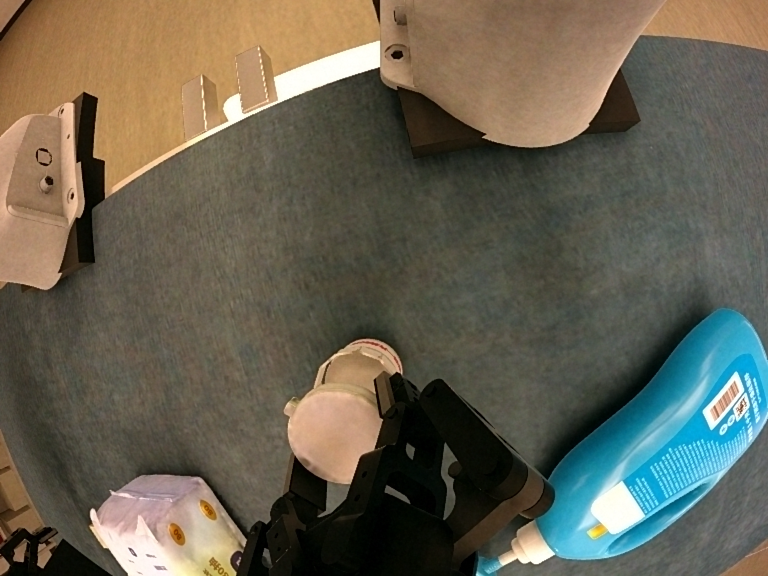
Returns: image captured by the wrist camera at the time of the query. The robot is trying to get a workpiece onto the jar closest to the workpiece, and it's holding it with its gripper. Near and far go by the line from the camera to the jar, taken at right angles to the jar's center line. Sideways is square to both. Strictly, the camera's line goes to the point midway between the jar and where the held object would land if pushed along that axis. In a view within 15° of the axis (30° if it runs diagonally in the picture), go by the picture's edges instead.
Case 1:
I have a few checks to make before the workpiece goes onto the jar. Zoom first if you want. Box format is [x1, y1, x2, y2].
[270, 320, 460, 510]
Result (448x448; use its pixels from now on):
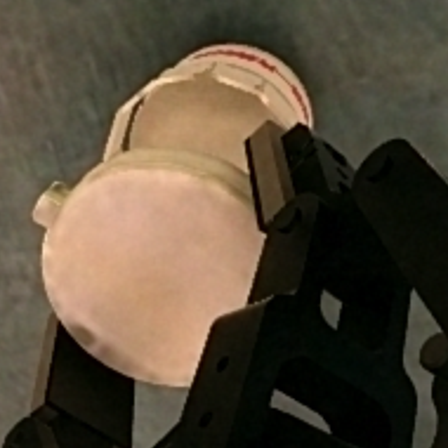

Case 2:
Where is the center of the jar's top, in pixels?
(202, 171)

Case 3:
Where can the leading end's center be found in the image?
(175, 256)

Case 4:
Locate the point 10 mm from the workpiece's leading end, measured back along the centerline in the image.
(165, 276)

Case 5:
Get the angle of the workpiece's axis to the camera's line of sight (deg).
28.2 degrees

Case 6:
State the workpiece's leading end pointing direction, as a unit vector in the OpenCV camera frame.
[0.10, -0.04, 0.99]

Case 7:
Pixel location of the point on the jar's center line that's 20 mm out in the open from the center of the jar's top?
(184, 202)

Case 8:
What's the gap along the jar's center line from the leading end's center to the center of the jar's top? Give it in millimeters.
27.5 mm

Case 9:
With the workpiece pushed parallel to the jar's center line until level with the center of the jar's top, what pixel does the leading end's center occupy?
(200, 209)

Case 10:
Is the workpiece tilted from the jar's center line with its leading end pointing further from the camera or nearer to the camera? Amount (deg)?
Further, 1.7 degrees

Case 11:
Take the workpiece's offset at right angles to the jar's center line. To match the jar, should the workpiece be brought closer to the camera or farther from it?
Closer

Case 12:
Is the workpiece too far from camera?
Yes
